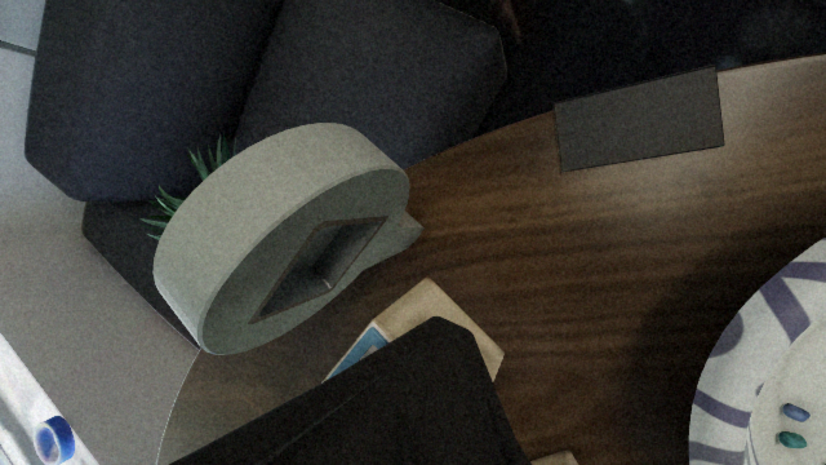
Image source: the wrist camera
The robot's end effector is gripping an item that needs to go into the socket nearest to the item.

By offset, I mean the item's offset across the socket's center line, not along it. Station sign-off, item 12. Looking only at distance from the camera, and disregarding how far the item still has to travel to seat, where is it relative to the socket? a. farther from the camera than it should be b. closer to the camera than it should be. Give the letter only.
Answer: a
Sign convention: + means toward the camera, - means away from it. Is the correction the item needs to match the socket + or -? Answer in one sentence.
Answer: The correction is +.
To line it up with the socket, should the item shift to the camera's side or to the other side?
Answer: the camera's side
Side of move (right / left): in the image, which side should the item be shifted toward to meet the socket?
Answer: Right
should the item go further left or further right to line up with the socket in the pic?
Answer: further right
